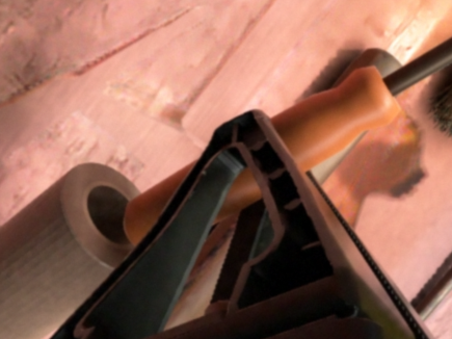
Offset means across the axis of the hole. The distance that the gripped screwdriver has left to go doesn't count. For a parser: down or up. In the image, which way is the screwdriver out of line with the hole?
down
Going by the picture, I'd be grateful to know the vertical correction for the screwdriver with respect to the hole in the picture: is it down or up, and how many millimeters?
Up, 7.2 mm
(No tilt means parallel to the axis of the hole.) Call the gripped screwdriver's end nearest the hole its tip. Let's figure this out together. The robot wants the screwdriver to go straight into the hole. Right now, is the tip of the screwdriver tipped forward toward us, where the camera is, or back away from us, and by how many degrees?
Forward toward us, 4 degrees.
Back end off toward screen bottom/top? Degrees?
Toward screen bottom, 5°
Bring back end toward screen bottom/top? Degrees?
Toward screen top, 5°
